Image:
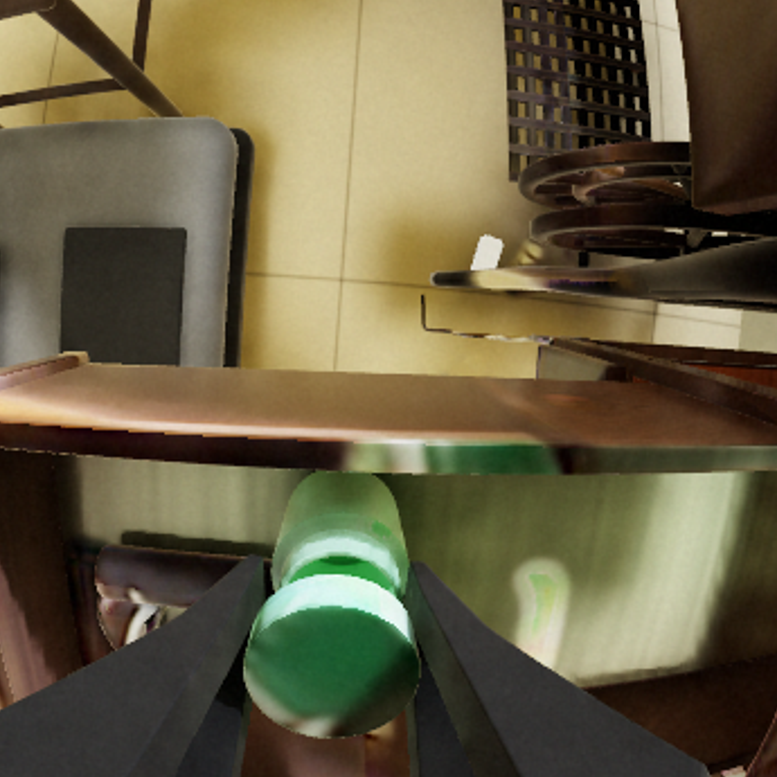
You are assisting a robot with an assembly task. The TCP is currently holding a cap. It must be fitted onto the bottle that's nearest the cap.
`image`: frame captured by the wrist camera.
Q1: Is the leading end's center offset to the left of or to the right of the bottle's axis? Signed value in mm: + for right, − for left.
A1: -0.9

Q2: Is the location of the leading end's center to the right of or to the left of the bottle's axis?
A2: left

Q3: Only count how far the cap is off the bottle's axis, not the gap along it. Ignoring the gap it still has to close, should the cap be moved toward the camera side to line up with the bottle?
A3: Yes

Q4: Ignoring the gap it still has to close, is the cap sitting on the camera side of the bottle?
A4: No

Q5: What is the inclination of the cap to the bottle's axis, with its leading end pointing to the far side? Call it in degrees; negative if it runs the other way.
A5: 0
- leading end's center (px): (332, 642)
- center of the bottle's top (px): (339, 606)
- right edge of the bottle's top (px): (403, 608)
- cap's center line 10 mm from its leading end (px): (331, 675)
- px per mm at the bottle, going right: 5.2
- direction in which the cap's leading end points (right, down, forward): [0.03, -0.15, 0.99]
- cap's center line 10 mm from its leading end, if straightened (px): (331, 675)
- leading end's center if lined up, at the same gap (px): (338, 633)
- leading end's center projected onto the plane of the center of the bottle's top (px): (334, 615)
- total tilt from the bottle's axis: 1°
